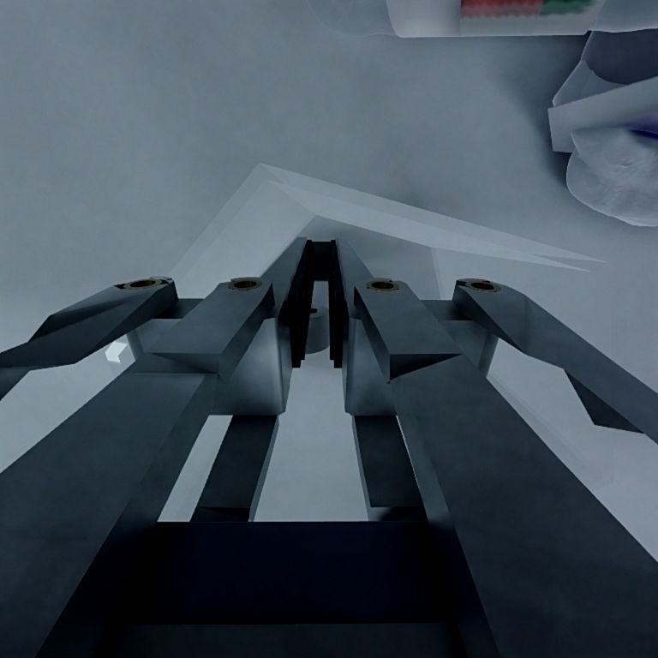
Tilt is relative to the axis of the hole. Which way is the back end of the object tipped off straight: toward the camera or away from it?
The back end is tipped away from the camera.
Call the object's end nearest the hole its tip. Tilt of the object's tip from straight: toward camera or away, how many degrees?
Toward, 11°
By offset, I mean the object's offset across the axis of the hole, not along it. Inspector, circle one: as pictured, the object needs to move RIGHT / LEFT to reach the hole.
Left
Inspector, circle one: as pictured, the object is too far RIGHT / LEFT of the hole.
Right
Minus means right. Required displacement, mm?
10.3 mm
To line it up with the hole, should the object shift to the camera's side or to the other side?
the camera's side
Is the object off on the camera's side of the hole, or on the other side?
the other side
